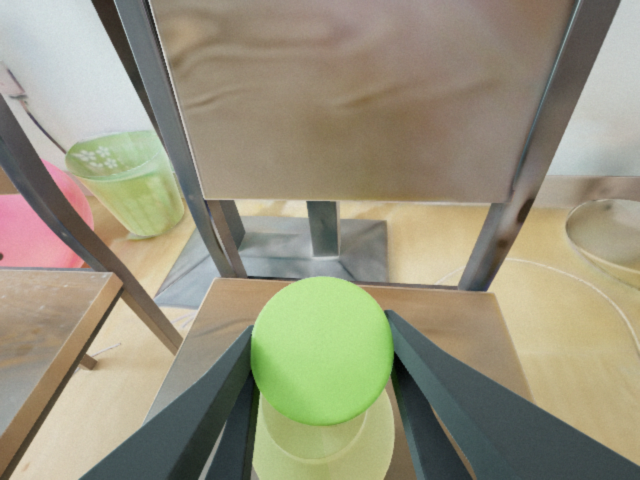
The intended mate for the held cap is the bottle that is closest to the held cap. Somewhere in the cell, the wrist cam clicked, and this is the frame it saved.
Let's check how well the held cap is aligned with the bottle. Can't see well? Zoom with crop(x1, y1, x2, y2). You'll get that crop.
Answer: crop(190, 140, 510, 460)
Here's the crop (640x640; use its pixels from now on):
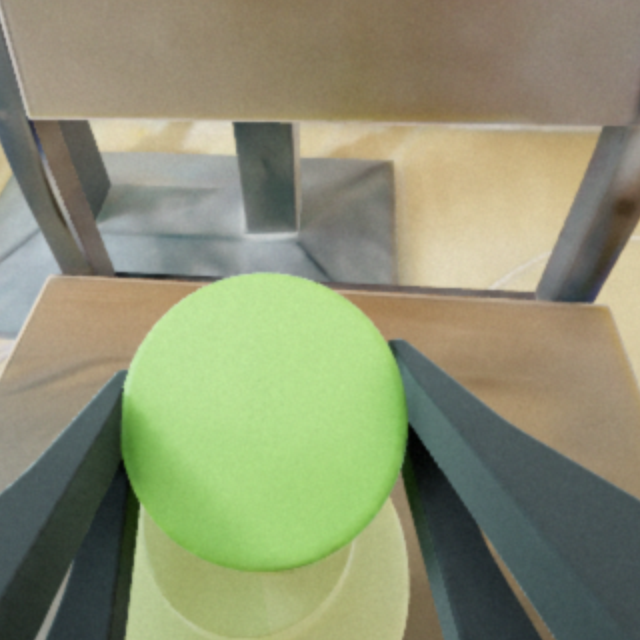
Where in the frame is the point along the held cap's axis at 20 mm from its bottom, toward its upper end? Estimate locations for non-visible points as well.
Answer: (261, 404)
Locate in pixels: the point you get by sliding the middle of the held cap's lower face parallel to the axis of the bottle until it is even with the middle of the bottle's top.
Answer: (270, 445)
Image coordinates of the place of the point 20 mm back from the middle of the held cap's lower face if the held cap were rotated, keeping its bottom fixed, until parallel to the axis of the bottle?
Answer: (260, 382)
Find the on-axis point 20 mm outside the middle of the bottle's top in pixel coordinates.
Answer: (236, 466)
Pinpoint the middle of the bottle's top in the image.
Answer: (247, 505)
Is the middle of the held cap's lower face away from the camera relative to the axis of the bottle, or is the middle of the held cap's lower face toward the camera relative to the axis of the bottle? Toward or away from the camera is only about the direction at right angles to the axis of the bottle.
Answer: away
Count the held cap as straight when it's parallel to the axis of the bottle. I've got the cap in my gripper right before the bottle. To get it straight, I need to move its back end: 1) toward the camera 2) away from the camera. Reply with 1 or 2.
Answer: 2
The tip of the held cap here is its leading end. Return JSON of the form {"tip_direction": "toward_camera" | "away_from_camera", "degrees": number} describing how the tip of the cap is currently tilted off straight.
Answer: {"tip_direction": "away_from_camera", "degrees": 11}
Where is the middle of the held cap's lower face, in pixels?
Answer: (267, 430)
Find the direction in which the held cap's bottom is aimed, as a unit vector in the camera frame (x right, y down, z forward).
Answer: [0.06, 0.55, 0.83]
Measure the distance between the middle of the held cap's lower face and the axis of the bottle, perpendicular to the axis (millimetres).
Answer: 12.3 mm
